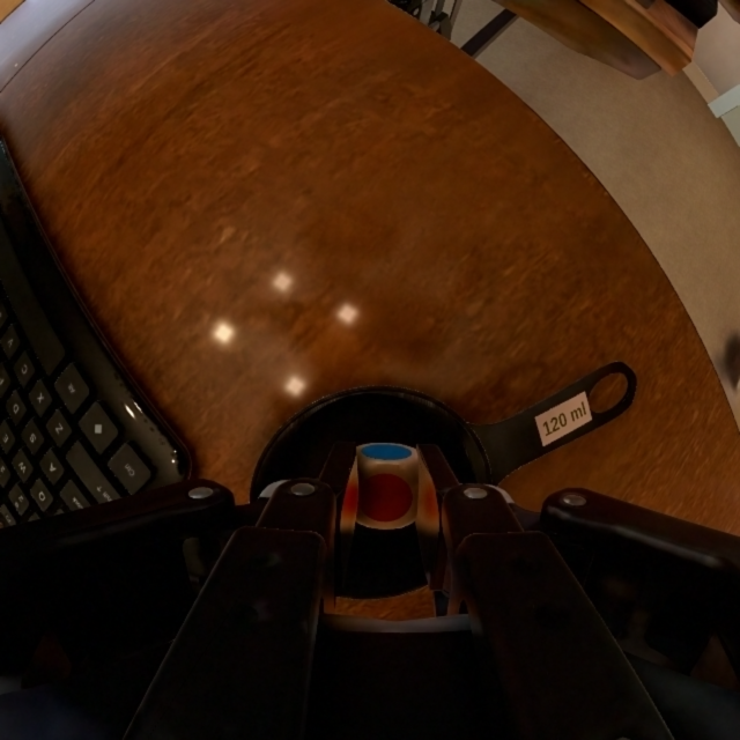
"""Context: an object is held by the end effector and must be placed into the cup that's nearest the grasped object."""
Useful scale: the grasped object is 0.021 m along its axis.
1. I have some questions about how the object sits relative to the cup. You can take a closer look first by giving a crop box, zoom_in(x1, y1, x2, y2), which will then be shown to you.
zoom_in(160, 210, 590, 640)
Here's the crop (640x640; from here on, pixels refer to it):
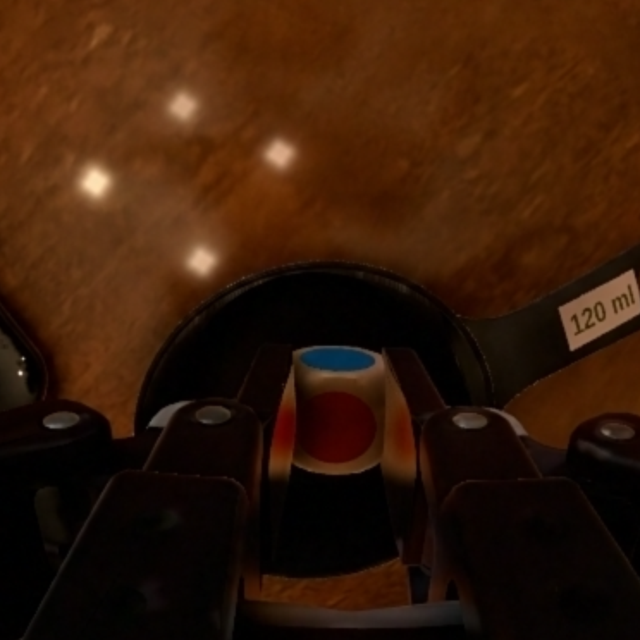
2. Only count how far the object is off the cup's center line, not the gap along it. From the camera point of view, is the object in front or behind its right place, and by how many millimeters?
In front, 12.4 mm
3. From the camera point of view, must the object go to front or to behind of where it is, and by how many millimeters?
To behind, 12.4 mm
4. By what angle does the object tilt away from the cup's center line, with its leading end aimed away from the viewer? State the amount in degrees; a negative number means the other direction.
-1
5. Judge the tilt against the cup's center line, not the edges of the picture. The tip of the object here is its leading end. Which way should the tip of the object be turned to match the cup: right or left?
Left
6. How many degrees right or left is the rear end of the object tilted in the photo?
6° left.
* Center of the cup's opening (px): [316, 439]
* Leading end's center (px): [335, 388]
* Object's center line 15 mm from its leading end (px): [335, 415]
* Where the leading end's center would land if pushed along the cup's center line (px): [333, 384]
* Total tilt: 6°
